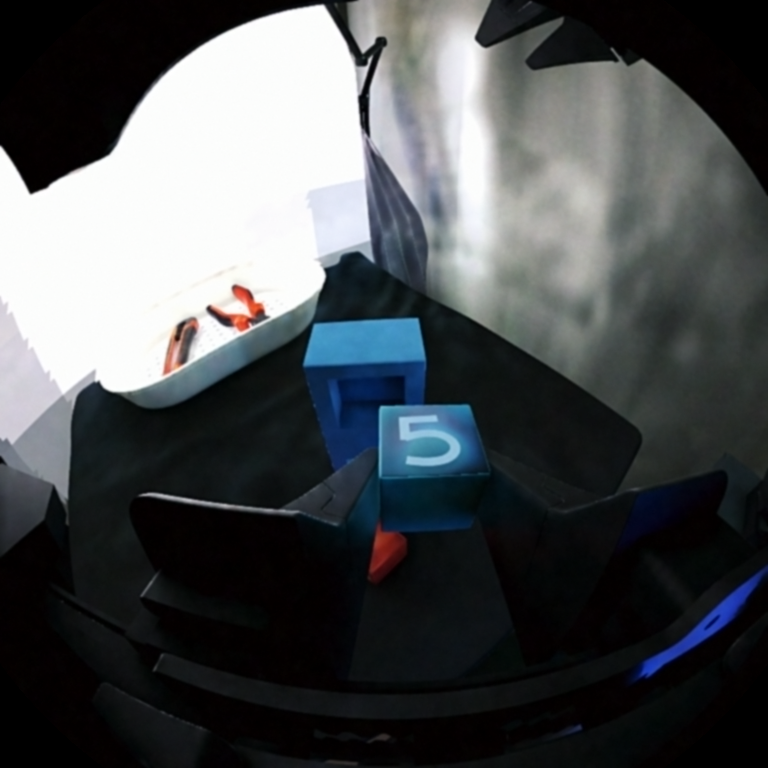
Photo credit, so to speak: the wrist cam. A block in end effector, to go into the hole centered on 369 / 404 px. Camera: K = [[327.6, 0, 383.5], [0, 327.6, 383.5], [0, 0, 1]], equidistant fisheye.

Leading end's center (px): (422, 437)
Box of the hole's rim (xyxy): [327, 375, 407, 429]
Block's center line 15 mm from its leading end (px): (426, 469)
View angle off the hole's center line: 47 degrees
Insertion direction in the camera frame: [-0.02, -0.69, 0.72]
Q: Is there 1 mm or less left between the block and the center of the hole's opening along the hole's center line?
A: No
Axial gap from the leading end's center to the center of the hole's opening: 26.7 mm
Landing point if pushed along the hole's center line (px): (415, 384)
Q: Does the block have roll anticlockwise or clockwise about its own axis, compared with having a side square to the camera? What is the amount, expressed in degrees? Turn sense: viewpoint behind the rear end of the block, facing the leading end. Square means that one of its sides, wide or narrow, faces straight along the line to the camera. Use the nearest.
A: 10 degrees clockwise
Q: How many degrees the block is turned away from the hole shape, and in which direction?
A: 2° clockwise
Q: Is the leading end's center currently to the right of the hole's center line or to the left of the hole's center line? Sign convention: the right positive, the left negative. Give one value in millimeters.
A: 19.8
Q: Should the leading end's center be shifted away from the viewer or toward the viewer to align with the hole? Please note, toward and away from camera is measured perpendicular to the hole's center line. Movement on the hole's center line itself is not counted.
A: Away
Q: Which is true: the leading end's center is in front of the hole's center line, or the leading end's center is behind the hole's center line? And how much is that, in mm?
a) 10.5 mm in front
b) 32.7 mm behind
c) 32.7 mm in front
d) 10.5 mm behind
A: a
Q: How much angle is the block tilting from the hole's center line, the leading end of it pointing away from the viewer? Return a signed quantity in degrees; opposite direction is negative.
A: 8
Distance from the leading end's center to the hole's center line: 22.4 mm
